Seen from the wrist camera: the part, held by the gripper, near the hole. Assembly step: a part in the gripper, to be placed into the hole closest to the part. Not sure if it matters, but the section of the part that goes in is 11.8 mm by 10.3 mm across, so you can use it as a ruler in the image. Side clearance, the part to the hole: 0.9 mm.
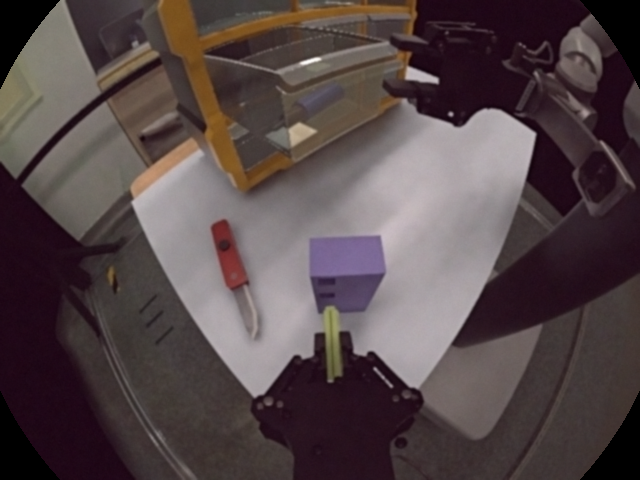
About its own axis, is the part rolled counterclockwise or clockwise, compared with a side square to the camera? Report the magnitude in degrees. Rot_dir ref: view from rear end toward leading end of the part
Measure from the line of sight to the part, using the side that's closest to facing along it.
Hard to tell from this view: probably between 6 degrees clockwise and 25 degrees counterclockwise. A closer look or another angle would help.
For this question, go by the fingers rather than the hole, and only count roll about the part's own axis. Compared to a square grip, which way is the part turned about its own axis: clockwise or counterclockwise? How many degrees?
Can't tell exactly from this view: somewhere between 3 degrees counterclockwise and 34 degrees counterclockwise. A closer look or another angle would help.
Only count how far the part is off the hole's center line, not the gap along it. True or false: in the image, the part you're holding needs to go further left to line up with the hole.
True
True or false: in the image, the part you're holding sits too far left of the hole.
False
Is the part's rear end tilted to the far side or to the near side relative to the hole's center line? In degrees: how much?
Far side, 1 degree
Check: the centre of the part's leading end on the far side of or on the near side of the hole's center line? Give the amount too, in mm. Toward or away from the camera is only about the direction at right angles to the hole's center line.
Can't tell exactly from this view: somewhere between 4 mm to the near side and 7 mm to the far side. A closer look or another angle would help.
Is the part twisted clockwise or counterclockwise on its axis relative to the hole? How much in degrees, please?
Can't tell exactly from this view: somewhere between 18 degrees clockwise and 13 degrees counterclockwise. A closer look or another angle would help.
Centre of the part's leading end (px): [330, 307]
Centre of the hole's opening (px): [327, 295]
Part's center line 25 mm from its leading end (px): [332, 339]
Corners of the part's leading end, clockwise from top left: [325, 306], [334, 305], [336, 308], [327, 309]
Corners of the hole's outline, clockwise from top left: [318, 293], [334, 292], [334, 297], [319, 298]
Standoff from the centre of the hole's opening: 10 mm
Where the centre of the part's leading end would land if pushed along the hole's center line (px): [330, 295]
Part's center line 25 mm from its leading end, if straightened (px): [331, 339]
